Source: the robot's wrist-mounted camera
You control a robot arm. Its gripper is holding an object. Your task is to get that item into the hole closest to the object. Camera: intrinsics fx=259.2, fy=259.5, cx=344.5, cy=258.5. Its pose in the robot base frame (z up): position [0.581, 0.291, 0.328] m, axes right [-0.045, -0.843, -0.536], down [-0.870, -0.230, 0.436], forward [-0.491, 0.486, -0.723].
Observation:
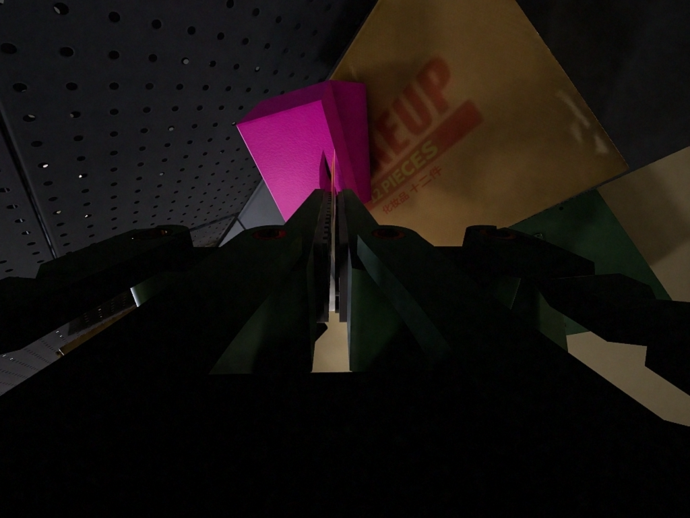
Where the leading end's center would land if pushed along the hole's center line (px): (341, 187)

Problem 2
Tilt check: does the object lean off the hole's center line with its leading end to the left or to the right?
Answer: Left

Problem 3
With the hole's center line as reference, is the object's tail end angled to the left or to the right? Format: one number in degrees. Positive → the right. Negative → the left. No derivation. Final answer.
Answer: 5
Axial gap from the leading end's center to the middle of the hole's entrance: 5 mm

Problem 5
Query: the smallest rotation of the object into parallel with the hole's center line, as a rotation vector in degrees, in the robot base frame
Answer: [-3, 5, 2]

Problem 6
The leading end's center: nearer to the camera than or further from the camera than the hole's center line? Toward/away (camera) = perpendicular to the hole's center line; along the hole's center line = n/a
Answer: Nearer

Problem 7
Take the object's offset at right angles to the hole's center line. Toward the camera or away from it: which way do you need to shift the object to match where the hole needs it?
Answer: Away

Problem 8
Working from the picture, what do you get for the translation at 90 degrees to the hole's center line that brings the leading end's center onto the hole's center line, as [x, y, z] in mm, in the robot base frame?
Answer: [-4.8, 7.1, 2.6]

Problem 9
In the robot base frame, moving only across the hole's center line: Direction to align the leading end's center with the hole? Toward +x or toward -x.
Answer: -x
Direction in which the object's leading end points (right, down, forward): [-0.02, -0.76, 0.65]

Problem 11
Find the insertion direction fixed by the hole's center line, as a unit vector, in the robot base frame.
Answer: [0.25, 0.47, -0.84]
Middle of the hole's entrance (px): (329, 195)
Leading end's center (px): (341, 192)
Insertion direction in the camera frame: [0.04, -0.70, 0.72]
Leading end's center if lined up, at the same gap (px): (329, 200)

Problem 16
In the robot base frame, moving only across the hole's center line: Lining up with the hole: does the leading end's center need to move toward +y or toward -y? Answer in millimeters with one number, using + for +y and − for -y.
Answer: 7

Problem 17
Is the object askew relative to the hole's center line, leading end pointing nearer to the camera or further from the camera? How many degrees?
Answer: Nearer, 5°

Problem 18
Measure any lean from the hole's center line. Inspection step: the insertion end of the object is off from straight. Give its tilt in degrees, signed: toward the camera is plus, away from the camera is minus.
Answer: 5°
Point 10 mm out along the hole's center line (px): (328, 204)
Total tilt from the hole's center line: 7°
